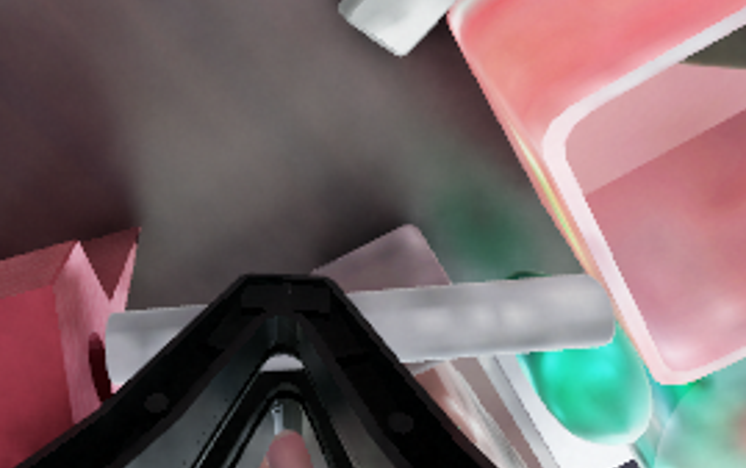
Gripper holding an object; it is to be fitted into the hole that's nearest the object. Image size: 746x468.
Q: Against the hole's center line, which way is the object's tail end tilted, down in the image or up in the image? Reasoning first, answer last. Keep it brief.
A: Leading end at (110, 348)
50 mm back along its center line: (453, 320)
If it were straight, that would be at (442, 255)
The difference has a component of 66.6 px down in the image
At about 7.48 px/mm, that's 66.6 / 7.48 = 8.9 mm
Its tail end leans asin(8.9 / 50) = 10° that way, so its leading end points up in the image
Final answer: down
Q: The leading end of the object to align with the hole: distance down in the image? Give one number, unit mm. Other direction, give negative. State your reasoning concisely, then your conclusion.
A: Leading end at (110, 348), hole at (100, 369)
Gap along the axis ≈ 2.8 mm
Pushed straight in, it lands at (91, 353)
Its miss has a component of 17.9 px up in the image
Scale that way ≈ 7.18 px/mm
Offset = 17.9 / 7.18 = 2.5 mm
Final answer: 2.5
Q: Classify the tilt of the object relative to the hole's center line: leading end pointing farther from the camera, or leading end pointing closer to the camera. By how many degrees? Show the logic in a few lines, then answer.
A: If it were straight, the object would be seen about 77° from end-on
It's seen about 81° from end-on
Its tail end leans 81 - 77 = 4° farther from the camera, so its leading end points closer to the camera
Final answer: 4° closer
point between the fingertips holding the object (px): (295, 322)
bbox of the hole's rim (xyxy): [88, 330, 112, 410]
